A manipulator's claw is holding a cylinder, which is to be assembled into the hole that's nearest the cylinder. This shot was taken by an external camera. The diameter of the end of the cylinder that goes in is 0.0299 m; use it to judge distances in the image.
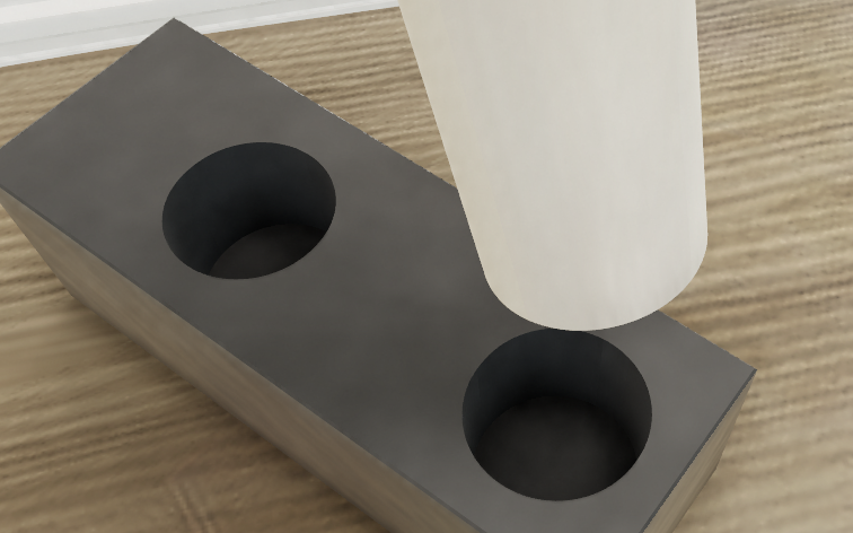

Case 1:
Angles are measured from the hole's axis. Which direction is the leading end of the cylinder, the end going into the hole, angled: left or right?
right
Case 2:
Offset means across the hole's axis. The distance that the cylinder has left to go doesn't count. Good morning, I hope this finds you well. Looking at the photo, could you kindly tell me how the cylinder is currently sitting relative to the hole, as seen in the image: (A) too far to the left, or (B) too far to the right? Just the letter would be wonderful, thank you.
B
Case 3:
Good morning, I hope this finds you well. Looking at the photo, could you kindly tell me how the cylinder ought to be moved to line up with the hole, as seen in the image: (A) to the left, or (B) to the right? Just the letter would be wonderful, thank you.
A
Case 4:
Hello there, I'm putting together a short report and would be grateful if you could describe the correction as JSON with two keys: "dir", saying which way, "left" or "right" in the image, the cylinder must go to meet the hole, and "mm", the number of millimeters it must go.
{"dir": "left", "mm": 3.6}
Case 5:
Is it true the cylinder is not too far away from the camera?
No
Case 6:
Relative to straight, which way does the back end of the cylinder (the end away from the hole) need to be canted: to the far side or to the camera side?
Camera side
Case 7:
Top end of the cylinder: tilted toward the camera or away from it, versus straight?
Away
